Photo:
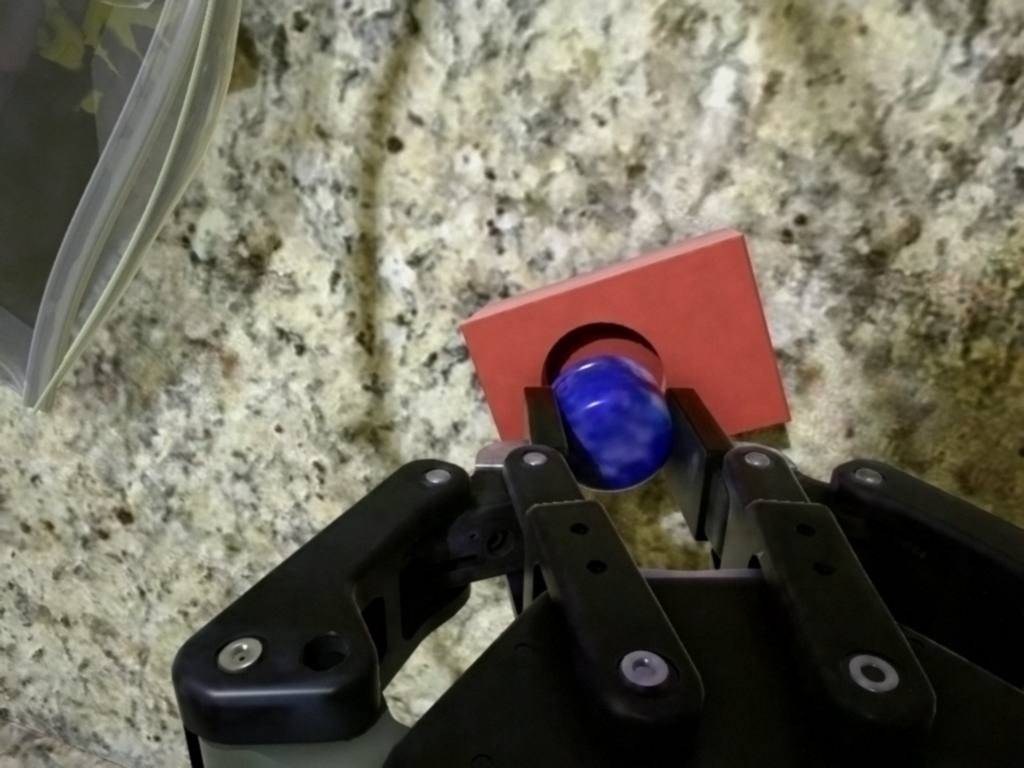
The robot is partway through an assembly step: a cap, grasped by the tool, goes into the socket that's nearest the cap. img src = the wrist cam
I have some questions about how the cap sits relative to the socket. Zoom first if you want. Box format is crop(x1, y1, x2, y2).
crop(510, 260, 730, 480)
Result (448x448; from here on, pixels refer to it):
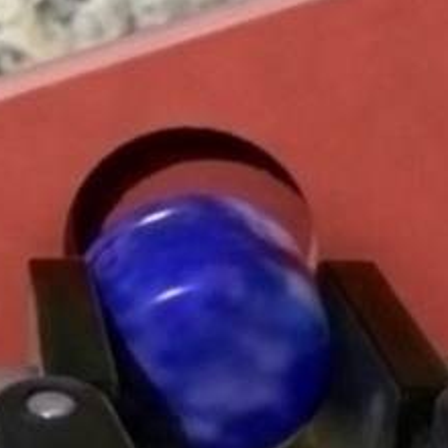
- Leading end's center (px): [189, 297]
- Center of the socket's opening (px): [188, 250]
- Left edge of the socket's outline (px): [64, 232]
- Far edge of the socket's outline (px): [170, 367]
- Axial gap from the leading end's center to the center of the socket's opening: 9.9 mm
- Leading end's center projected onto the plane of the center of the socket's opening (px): [192, 275]
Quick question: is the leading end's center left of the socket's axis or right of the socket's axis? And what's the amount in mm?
Right, 1.1 mm
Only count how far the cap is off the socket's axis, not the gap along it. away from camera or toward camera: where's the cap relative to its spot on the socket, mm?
away from camera, 3.3 mm
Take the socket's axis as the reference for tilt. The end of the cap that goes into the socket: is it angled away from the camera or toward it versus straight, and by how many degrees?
Toward the camera, 14.0°
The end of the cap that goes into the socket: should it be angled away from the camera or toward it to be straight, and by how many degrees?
Away from the camera, 14.0°
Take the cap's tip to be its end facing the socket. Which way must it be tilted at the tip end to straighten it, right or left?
right
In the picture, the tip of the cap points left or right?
left
